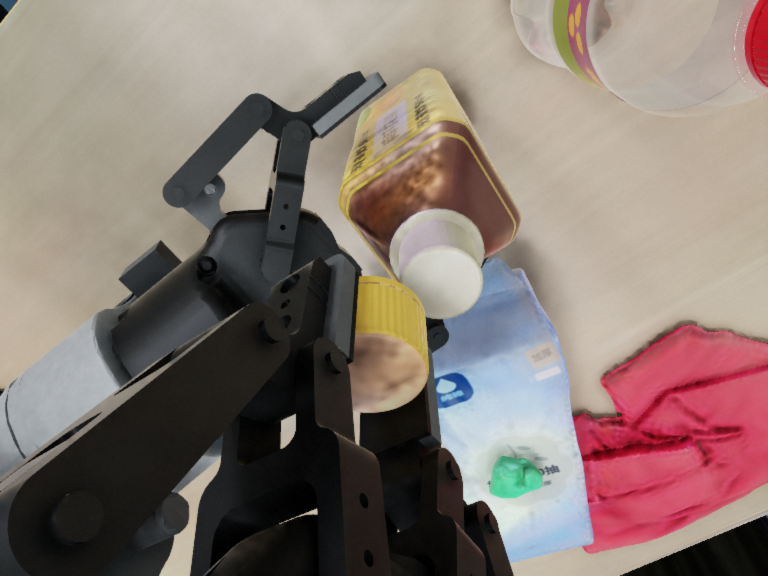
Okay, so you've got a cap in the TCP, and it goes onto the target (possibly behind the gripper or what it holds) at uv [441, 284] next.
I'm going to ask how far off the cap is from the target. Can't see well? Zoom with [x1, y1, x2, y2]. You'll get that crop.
[170, 90, 590, 510]
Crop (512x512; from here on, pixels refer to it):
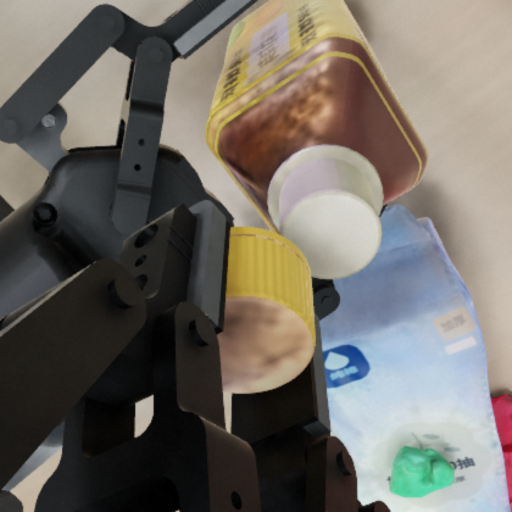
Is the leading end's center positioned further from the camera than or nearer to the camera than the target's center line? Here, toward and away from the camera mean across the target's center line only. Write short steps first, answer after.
Leading end at [243, 279], target at [331, 237]
Gap along the axis ≈ 10.9 mm
Pushed straight on, it lands at [245, 256]
Its miss has a component of 15.8 px further from the camera
Scale that way ≈ 3.47 px/mm
Offset = 15.8 / 3.47 = 4.6 mm
Answer: Further
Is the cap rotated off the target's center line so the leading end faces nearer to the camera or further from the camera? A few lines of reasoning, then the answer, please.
If it were straight, the cap would be seen about 32° from end-on
It's seen about 42° from end-on
Its back end leans 42 - 32 = 10° further from the camera, so its leading end points nearer to the camera
Answer: Nearer
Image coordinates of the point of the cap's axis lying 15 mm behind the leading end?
[242, 324]
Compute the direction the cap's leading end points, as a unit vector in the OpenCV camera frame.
[0.00, -0.62, 0.78]
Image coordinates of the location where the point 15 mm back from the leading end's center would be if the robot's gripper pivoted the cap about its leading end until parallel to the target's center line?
[241, 316]
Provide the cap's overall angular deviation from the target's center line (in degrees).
10
